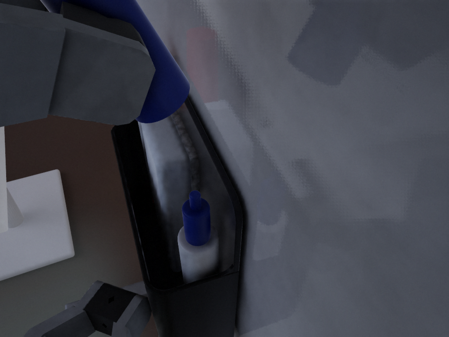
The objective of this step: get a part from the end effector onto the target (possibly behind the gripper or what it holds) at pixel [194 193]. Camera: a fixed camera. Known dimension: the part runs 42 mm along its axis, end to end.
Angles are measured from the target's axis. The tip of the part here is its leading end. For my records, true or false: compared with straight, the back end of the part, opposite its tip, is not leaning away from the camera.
True

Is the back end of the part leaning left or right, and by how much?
Left, 24°

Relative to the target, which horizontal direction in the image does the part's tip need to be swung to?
Left

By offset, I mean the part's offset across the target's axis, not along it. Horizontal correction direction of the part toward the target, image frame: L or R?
R

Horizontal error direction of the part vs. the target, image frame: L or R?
L

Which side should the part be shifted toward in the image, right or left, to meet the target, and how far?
Right, 8 mm
